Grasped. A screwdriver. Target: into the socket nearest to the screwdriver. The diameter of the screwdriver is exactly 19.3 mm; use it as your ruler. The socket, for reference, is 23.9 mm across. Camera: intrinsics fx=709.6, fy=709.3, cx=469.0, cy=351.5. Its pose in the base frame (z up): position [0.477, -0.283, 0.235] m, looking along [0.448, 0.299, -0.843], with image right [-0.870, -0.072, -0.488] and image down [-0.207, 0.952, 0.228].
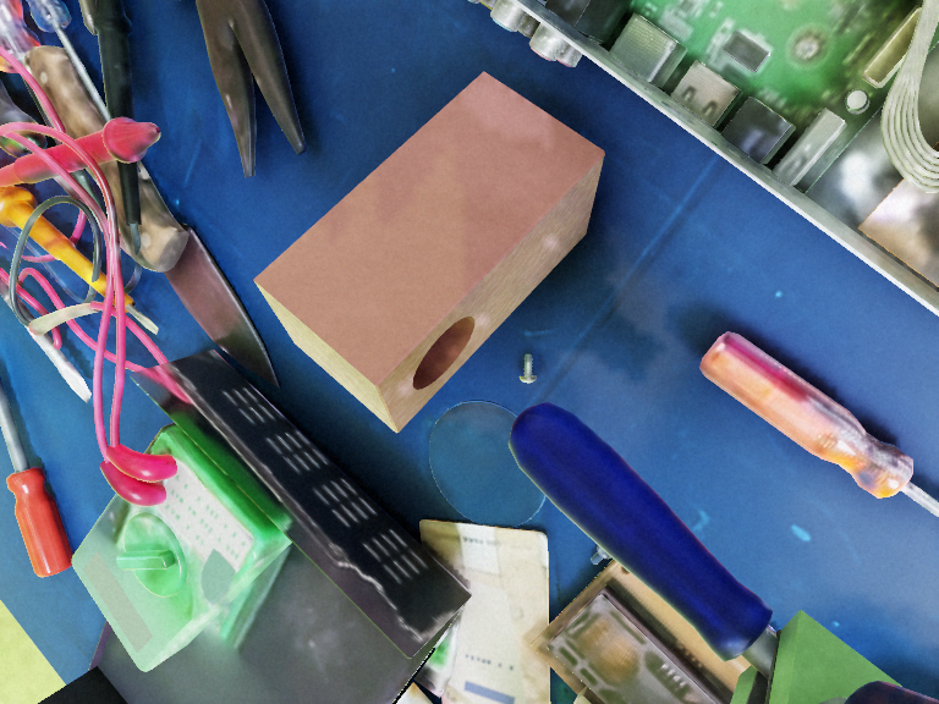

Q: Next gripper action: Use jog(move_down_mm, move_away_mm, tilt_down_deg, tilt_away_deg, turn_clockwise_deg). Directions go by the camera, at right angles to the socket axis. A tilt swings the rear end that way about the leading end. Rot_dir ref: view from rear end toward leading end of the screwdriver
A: jog(0.0, 0.1, -5, 7, 0)
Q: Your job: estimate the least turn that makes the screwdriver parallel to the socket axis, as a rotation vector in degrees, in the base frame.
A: [-4, -8, 0]
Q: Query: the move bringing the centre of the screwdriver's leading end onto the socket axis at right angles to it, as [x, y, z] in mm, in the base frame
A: [0.0, 0.1, 0.0]
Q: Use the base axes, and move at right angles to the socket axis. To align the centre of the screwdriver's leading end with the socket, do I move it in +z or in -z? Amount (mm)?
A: 0.0 mm
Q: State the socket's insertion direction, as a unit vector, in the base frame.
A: [0.90, -0.44, 0.00]
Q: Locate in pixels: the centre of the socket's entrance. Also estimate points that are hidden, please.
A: [444, 353]
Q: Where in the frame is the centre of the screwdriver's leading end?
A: [522, 417]
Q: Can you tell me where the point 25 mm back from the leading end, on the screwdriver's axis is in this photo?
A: [596, 488]
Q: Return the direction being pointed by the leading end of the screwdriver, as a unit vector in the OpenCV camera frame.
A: [-0.66, -0.64, 0.39]
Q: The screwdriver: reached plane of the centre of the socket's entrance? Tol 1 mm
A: No
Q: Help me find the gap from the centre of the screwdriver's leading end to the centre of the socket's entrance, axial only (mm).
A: 26.4 mm
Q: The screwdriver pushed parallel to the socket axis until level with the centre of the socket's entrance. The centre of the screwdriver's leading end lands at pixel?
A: [444, 353]
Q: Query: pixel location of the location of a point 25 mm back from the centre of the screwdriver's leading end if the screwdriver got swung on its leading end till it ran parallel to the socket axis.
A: [602, 483]
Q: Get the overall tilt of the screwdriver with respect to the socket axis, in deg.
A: 9 deg
